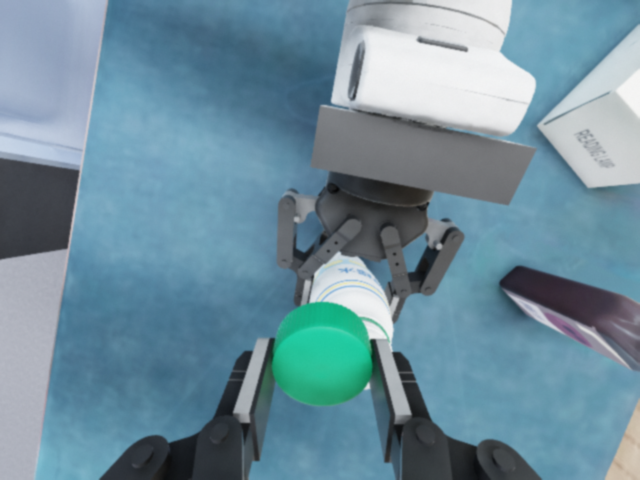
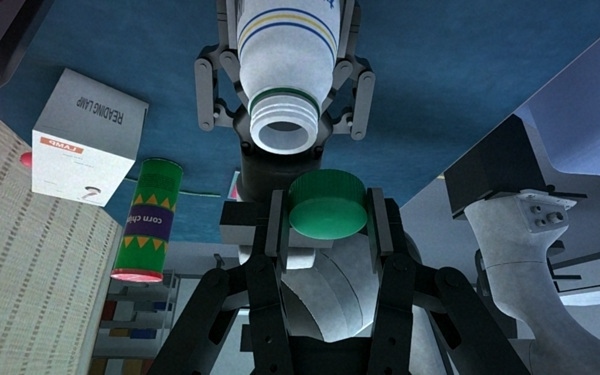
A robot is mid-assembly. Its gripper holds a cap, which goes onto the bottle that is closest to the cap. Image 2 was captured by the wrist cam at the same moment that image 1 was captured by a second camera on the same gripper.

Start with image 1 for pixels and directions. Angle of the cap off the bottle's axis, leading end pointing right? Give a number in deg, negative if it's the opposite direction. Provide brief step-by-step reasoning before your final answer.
Leading end at (322, 341)
10 mm back along its center line: (322, 357)
If it were straight, that would be at (322, 352)
The difference has a component of 0.9 px left
At about 2.38 px/mm, that's 0.9 / 2.38 = 0.4 mm
Its rear end leans asin(0.4 / 10) = 2° that way, so its leading end points right
=> 2

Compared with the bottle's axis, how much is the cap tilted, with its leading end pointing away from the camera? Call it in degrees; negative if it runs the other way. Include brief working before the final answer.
Leading end at (322, 341)
10 mm back along its center line: (322, 357)
If it were straight, that would be at (322, 352)
The difference has a component of 5.0 px away from the camera
At about 2.26 px/mm, that's 5.0 / 2.26 = 2.2 mm
Its rear end leans asin(2.2 / 10) = 13° that way, so its leading end points toward the camera
=> -13

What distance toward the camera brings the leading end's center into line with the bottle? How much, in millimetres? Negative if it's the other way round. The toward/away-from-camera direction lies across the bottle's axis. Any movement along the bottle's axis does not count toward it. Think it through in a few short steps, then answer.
Image 1: leading end at (322, 341), bottle at (361, 361)
Image 2: leading end at (327, 194), bottle at (283, 137)
Let g be the gap along the axis, d the offset away from image 1's camera, and s the offset to the right in image 1
s ≈ -17.8 mm
In image 1 it looks -11.7 mm out along the axis: 0.5 g + 0.86 d + 0.09 s = -11.7
In image 2 it looks 29.6 mm out along the axis: 0.82 g - 0.54 d + 0.18 s = 29.6
Solving: g = 23.3 mm, d = -25.3 mm
=> -25.3
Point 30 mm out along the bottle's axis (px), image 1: (371, 397)
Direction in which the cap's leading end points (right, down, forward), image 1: [0.02, -0.33, 0.94]
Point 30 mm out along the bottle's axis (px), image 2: (281, 189)
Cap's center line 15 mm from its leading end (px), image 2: (327, 217)
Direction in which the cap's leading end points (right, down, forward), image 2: [0.03, -0.78, 0.63]
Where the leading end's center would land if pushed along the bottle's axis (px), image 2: (326, 158)
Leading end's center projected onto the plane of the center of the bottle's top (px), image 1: (322, 321)
